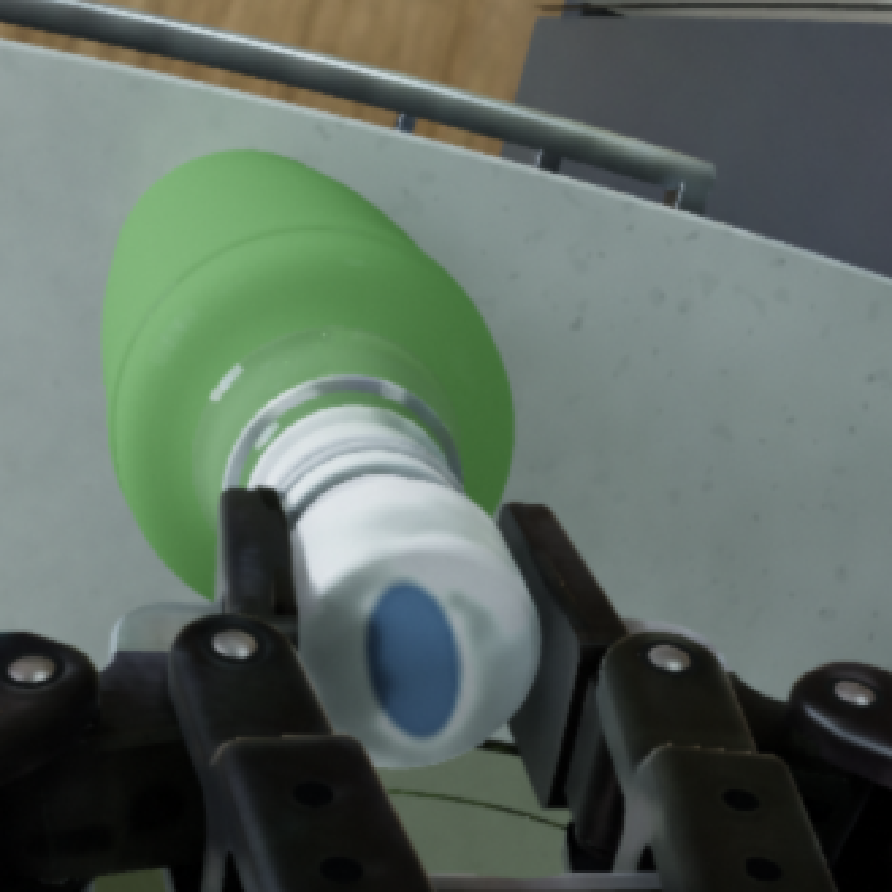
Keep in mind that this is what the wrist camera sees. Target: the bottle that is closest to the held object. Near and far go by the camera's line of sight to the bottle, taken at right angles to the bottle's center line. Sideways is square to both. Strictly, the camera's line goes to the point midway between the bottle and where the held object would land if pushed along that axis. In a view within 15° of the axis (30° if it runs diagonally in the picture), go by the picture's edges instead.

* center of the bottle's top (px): (375, 560)
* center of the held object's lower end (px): (391, 592)
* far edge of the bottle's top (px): (416, 644)
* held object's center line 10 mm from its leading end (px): (404, 632)
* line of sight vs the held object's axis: 29°
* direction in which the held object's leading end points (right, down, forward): [-0.01, -0.39, 0.92]
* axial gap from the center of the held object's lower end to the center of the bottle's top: 4 mm
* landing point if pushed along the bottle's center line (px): (386, 580)
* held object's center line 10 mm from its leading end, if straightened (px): (408, 627)
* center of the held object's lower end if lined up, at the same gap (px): (381, 572)
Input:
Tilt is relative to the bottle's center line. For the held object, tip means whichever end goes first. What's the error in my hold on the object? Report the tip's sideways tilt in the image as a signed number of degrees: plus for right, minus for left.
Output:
4°
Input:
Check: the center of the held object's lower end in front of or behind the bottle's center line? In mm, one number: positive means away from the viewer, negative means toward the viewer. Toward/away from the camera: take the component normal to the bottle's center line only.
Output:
3
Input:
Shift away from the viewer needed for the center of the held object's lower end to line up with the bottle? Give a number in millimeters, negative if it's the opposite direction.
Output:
-3
